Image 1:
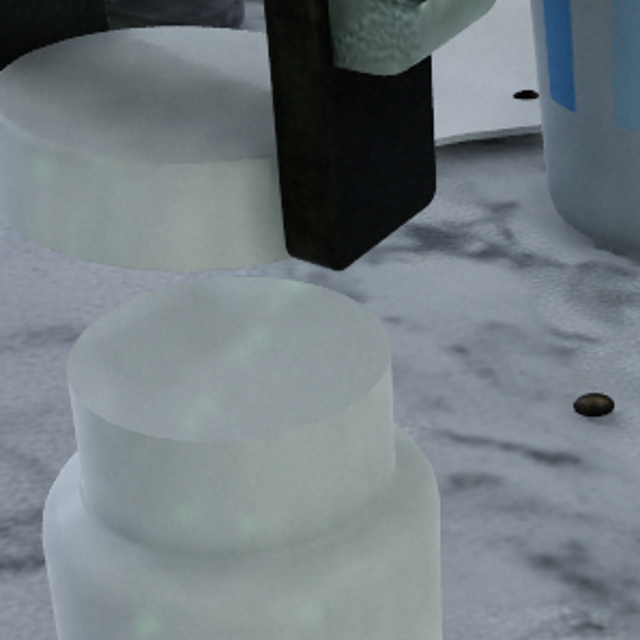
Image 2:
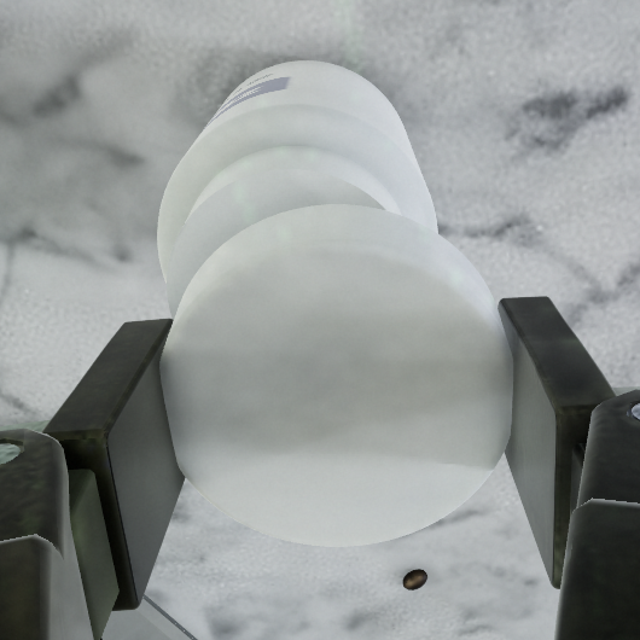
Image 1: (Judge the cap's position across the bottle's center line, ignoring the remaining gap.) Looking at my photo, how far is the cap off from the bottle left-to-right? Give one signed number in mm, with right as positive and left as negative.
-3.3 mm
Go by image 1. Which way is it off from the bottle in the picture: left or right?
Left
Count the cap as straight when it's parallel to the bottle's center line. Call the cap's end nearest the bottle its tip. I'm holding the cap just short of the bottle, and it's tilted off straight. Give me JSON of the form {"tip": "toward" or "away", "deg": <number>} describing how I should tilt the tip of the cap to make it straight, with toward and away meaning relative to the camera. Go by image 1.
{"tip": "away", "deg": 2}
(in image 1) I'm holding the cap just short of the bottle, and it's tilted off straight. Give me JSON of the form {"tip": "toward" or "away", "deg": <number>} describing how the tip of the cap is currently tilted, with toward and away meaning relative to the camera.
{"tip": "toward", "deg": 2}
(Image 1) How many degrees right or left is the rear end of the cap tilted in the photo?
3° right.
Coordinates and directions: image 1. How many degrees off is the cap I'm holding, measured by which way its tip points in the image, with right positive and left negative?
-3°
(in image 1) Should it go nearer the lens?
Yes
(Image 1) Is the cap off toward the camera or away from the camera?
away from the camera
